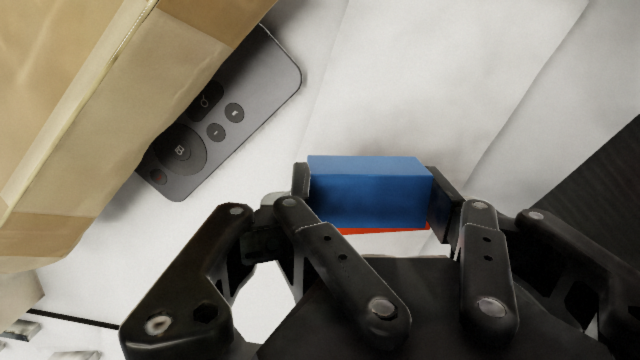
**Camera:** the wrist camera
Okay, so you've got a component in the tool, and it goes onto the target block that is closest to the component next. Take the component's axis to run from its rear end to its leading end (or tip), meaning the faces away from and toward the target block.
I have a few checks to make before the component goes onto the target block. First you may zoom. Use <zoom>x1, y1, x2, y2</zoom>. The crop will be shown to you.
<zoom>230, 50, 460, 280</zoom>
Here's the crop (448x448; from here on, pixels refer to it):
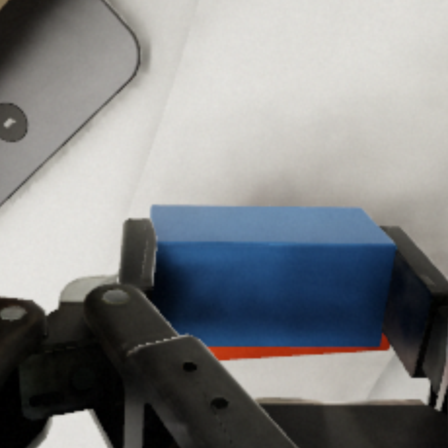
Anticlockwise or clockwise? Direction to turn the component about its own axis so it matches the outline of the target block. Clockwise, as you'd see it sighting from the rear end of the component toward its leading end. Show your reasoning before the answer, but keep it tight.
Across its leading end, its midline runs from (149, 251) to (355, 253)
Matched to the target block, that would run from (151, 269) to (356, 235)
So it's rolled about 11° clockwise
Answer: anticlockwise
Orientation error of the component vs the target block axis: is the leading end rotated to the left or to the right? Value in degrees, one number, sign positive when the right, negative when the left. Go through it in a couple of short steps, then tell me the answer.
Leading end at (253, 252)
20 mm back along its center line: (264, 282)
If it were straight, that would be at (251, 287)
The difference has a component of 13.1 px to the right
At about 3.95 px/mm, that's 13.1 / 3.95 = 3.3 mm
Its rear end leans asin(3.3 / 20) = 9° that way, so its leading end points to the left
Answer: -9
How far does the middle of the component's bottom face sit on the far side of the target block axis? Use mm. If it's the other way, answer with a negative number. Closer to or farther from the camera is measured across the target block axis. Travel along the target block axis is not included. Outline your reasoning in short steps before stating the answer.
Leading end at (253, 252), target block at (290, 320)
Gap along the axis ≈ 7.5 mm
Pushed straight on, it lands at (253, 240)
Its miss has a component of 79.6 px nearer to the camera
Scale that way ≈ 2.89 px/mm
Offset = 79.6 / 2.89 = 27.5 mm
Answer: -27.5
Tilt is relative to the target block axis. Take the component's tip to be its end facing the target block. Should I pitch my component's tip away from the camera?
No.
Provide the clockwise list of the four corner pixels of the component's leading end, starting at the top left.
(150, 203), (362, 206), (349, 298), (149, 296)
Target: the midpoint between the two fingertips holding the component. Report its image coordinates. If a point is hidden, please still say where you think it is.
(257, 246)
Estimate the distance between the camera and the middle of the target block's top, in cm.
20.3 cm
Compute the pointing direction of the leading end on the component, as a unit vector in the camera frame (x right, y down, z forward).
[-0.03, -0.38, 0.92]
